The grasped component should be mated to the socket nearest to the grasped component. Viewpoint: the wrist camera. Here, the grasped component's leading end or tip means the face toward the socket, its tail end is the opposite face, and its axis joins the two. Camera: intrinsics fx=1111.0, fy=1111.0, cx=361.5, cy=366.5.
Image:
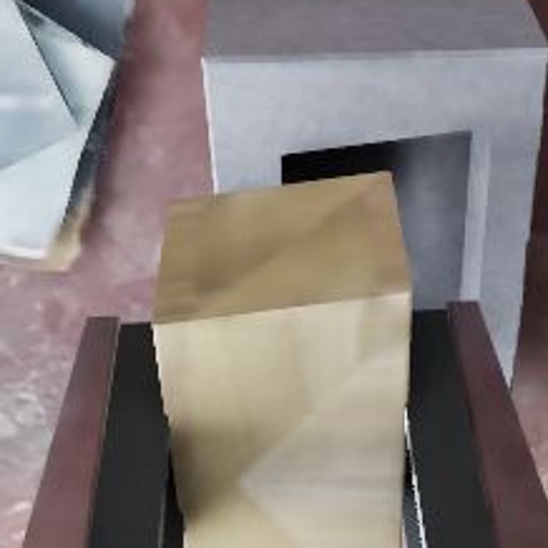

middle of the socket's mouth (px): (383, 285)
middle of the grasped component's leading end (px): (286, 334)
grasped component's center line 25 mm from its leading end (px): (289, 449)
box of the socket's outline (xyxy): [280, 126, 492, 416]
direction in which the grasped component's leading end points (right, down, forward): [-0.07, -0.63, 0.78]
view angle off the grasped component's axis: 37°
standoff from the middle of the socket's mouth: 15.8 mm
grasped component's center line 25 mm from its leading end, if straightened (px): (289, 449)
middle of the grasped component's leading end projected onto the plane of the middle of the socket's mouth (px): (284, 274)
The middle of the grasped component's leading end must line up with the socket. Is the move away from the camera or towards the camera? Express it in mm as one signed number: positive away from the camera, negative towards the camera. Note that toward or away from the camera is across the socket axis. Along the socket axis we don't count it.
3.6
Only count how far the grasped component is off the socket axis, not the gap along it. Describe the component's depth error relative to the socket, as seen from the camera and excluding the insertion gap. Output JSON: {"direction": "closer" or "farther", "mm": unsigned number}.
{"direction": "closer", "mm": 3.6}
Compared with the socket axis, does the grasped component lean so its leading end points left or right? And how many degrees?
0°
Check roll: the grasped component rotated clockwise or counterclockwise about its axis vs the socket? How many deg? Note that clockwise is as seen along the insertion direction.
0°
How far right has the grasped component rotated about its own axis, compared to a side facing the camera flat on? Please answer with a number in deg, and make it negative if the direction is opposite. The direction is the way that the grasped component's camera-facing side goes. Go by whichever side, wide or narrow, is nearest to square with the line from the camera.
-1
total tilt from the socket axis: 0°
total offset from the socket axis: 16.0 mm
